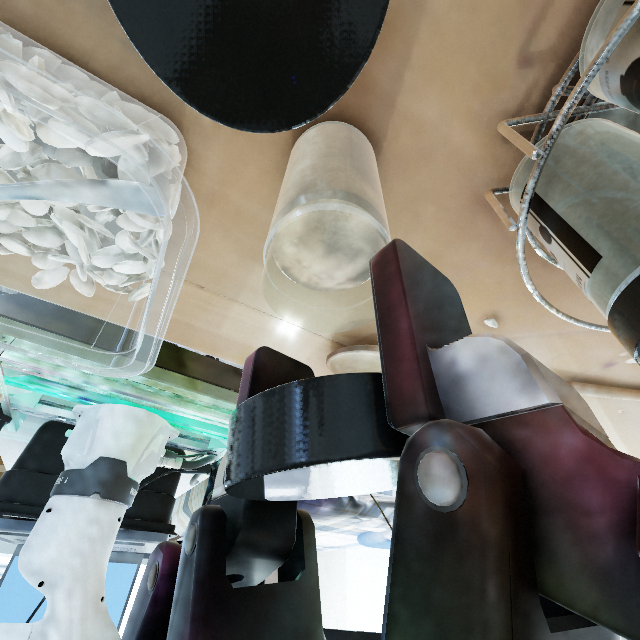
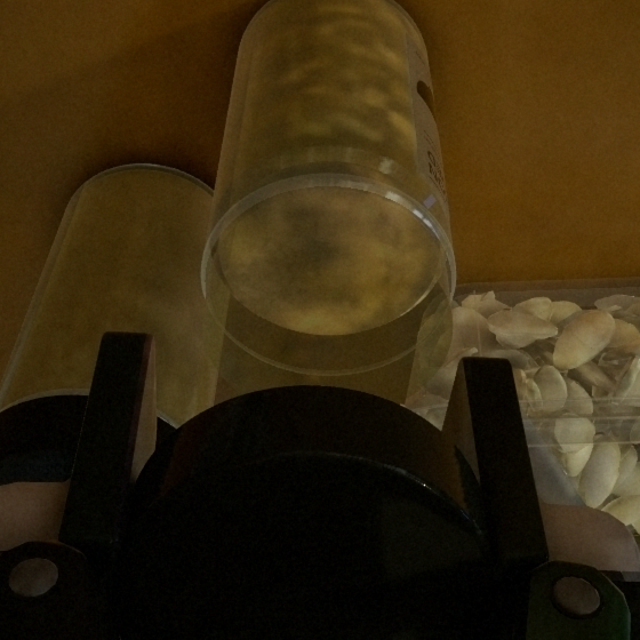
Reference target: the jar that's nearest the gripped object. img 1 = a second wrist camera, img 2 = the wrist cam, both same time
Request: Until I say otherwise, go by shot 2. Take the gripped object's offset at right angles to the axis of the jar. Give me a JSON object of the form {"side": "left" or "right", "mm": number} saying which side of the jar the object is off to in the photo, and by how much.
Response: {"side": "left", "mm": 1.7}
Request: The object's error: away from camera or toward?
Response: Toward the camera.
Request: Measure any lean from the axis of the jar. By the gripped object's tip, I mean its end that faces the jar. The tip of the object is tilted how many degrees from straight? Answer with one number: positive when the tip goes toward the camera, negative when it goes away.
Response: -10°
